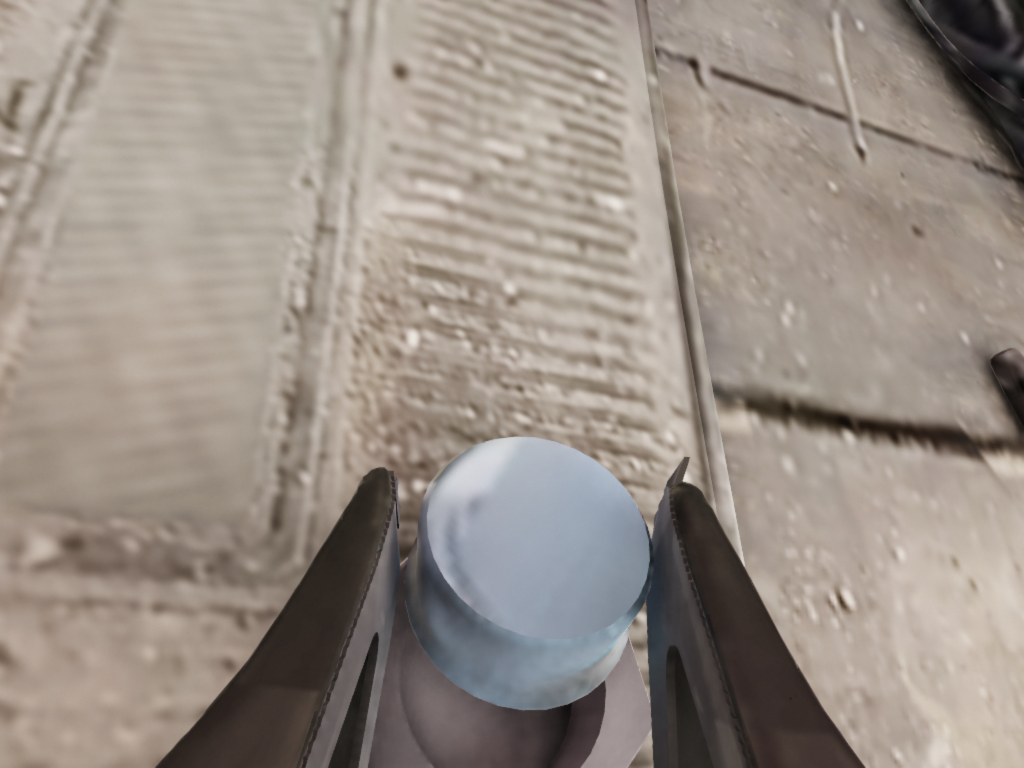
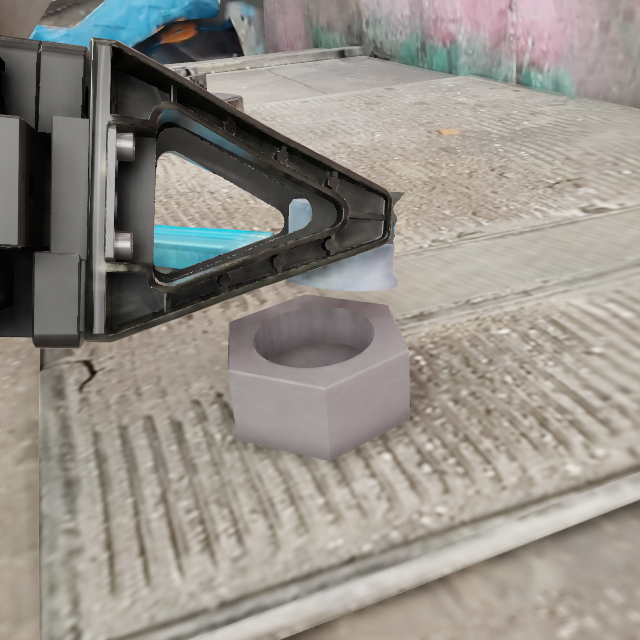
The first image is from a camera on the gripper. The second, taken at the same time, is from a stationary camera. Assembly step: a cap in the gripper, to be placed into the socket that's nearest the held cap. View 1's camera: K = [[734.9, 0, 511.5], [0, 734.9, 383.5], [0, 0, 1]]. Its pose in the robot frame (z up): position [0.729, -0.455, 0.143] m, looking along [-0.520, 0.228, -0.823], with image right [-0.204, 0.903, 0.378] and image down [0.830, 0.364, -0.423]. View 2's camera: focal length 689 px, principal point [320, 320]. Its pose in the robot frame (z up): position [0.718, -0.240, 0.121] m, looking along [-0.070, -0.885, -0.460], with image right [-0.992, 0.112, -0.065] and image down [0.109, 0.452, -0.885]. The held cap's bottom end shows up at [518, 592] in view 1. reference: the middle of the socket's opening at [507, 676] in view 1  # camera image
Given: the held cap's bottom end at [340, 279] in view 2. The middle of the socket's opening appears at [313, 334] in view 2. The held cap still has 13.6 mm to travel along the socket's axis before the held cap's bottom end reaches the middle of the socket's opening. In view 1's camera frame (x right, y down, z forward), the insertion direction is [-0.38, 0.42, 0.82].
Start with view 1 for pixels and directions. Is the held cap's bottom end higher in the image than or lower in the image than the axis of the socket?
Higher
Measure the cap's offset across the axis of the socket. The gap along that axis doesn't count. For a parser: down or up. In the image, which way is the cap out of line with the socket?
up
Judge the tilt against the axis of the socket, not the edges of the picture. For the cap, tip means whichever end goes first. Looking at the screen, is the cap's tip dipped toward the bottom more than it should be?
Yes
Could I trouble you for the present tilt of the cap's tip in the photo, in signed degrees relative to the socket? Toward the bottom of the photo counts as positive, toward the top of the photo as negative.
+15°
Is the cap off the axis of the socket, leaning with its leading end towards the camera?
No
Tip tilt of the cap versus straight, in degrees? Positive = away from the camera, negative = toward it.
+6°
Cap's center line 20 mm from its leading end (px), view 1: [548, 529]
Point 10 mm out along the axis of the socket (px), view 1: [532, 670]
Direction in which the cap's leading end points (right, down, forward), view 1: [-0.19, 0.63, 0.76]
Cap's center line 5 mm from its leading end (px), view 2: [342, 262]
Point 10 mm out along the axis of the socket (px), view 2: [311, 303]
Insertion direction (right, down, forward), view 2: [0.07, 0.89, 0.46]
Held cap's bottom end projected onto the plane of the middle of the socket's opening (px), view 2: [343, 321]
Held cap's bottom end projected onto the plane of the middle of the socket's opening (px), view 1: [486, 608]
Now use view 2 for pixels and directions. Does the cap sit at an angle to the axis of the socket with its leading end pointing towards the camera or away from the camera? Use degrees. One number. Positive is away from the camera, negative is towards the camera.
-14
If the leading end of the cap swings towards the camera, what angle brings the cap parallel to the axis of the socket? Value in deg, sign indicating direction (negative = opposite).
-14
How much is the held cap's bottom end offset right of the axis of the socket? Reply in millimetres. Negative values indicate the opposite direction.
8.7
